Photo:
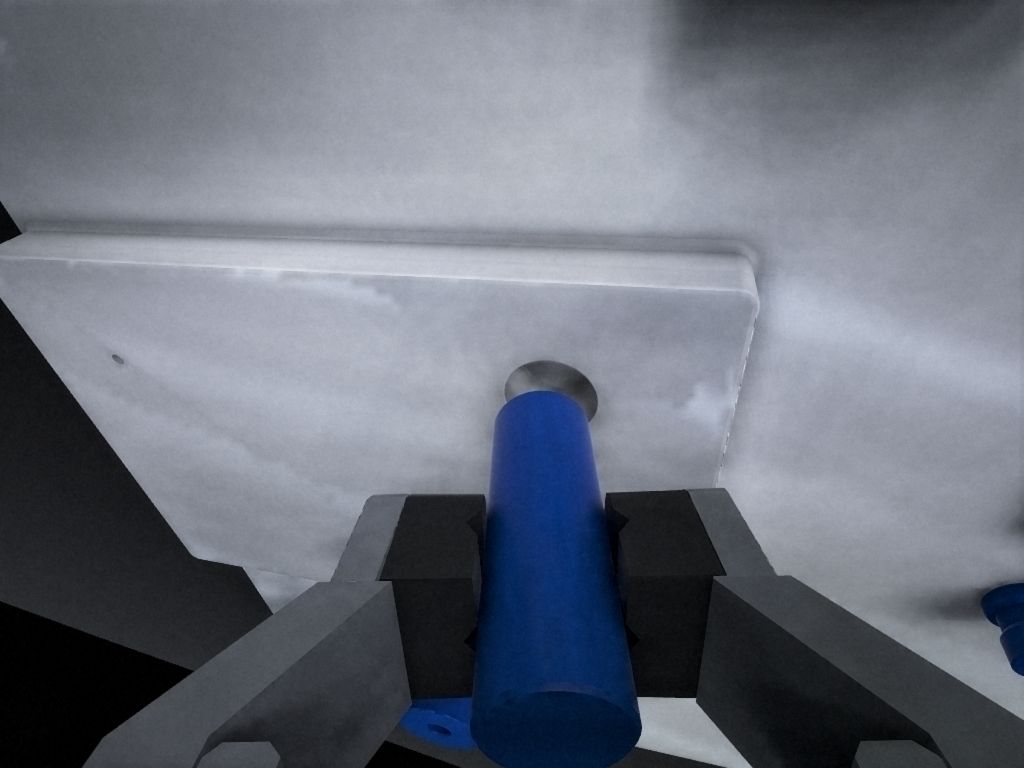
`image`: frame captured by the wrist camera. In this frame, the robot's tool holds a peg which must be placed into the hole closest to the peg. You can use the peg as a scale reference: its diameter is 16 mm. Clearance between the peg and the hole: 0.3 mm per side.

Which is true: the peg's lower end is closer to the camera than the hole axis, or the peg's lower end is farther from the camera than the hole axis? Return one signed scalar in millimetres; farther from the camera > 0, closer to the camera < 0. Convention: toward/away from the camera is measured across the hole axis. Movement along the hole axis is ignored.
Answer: 0.1
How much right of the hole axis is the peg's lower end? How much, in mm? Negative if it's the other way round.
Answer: -0.1
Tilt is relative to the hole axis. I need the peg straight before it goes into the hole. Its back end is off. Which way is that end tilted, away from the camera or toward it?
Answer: Toward the camera.
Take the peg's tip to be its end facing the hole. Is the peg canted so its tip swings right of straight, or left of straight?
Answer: Left
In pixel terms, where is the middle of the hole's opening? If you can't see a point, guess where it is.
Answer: (550, 399)
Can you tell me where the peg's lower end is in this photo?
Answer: (541, 429)
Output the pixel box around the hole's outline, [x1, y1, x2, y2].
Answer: [504, 361, 596, 433]
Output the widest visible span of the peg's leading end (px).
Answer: 95 px
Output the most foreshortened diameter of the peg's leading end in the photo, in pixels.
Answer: 77 px
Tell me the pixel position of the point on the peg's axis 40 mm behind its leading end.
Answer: (551, 647)
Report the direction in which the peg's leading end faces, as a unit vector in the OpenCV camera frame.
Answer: [0.02, -0.51, 0.86]
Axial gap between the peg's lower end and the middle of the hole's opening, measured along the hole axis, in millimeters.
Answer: 7.9 mm
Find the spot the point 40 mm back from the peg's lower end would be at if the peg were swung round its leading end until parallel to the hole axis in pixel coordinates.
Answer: (475, 666)
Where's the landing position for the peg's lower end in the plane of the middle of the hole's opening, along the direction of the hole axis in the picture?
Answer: (549, 399)
